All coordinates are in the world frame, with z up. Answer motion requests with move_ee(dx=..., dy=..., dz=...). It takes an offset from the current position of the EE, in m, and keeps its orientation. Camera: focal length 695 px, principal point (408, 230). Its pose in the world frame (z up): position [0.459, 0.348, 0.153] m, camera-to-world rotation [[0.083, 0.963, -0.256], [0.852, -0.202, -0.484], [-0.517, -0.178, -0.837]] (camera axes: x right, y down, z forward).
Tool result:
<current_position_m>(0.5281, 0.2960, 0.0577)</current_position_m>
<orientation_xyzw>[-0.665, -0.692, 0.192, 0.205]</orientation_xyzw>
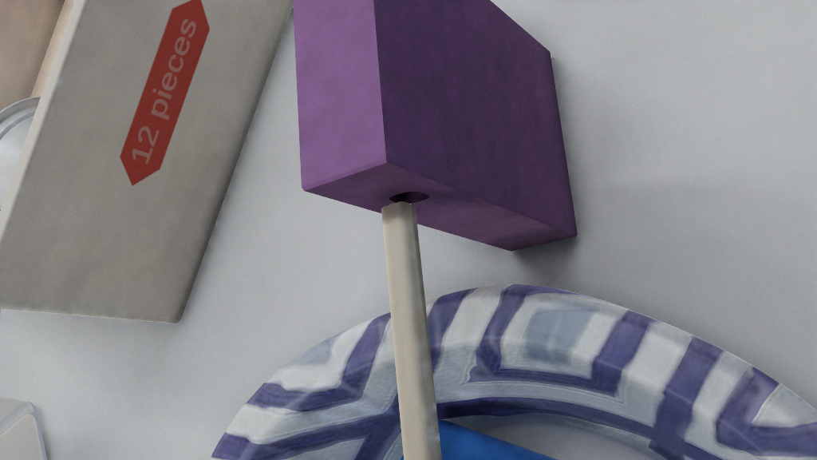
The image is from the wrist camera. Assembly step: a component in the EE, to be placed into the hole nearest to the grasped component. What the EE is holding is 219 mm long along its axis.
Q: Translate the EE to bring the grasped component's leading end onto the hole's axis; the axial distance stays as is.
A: move_ee(dx=0.0000, dy=0.0000, dz=-0.0038)
